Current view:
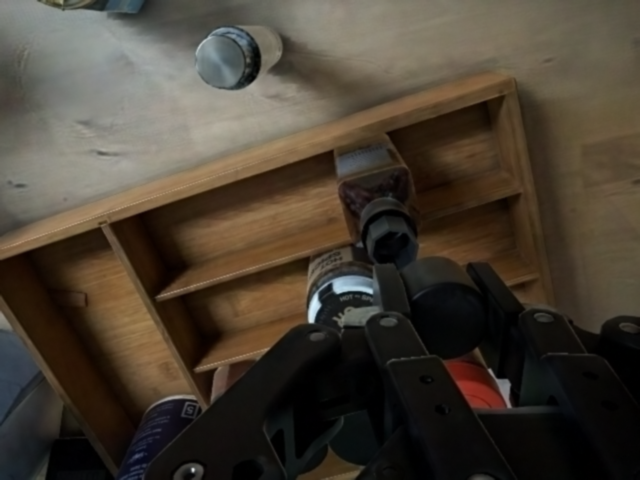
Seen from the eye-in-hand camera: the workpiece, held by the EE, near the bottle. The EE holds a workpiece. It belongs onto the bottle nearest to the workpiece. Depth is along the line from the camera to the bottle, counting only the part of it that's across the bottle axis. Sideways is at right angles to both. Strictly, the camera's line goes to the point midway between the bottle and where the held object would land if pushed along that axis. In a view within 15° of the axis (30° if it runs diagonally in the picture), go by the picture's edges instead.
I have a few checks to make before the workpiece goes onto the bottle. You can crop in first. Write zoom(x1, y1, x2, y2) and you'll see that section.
zoom(300, 160, 510, 370)
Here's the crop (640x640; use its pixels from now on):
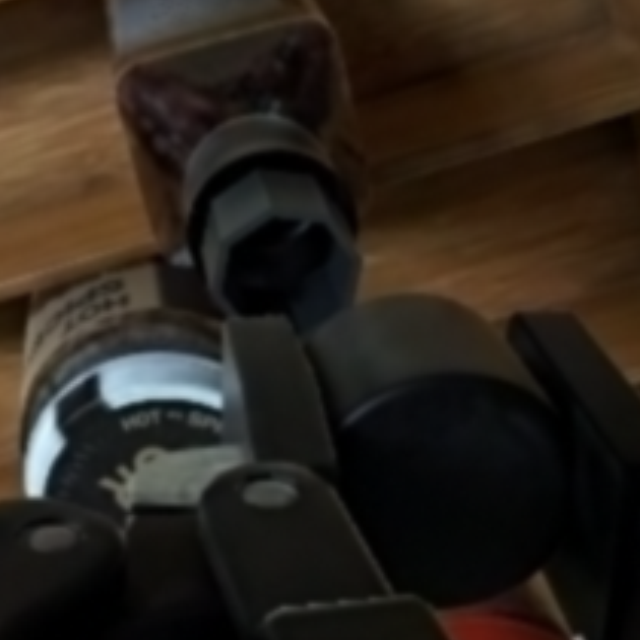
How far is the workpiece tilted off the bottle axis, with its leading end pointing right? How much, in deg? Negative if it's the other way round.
-1
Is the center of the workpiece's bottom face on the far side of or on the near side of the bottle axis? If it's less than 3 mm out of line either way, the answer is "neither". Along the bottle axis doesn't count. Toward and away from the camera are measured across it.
Near side
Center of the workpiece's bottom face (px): (401, 400)
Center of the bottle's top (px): (287, 277)
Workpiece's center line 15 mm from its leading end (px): (433, 470)
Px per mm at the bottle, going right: 7.2
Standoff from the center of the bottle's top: 48.6 mm
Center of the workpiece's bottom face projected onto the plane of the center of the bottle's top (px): (330, 231)
